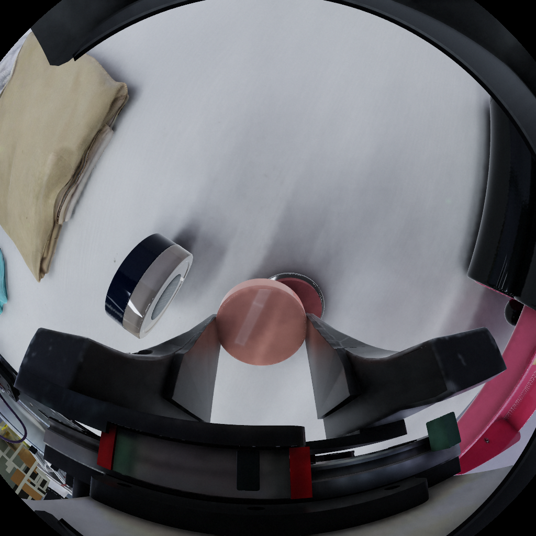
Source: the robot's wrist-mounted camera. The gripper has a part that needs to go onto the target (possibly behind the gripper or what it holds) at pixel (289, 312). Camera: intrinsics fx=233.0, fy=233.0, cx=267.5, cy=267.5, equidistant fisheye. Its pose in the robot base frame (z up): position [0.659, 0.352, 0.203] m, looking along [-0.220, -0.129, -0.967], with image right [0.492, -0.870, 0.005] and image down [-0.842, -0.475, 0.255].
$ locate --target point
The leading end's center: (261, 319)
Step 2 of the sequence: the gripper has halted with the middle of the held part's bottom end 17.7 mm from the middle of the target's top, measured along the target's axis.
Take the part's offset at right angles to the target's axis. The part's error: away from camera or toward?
Toward the camera.
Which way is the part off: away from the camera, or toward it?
toward
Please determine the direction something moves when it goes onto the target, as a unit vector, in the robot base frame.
[0.00, 0.00, -1.00]
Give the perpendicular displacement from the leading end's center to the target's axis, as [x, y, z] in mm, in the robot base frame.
[6.8, -18.4, 0.0]
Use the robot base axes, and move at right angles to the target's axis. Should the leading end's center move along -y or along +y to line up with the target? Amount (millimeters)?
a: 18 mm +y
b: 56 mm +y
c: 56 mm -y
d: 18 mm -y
d
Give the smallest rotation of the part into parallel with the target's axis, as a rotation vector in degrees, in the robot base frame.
[0, -1, 0]
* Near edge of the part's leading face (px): (257, 278)
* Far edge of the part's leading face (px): (265, 354)
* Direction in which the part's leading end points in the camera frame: [-0.01, -0.25, 0.97]
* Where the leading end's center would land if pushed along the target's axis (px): (262, 308)
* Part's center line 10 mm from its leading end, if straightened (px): (261, 327)
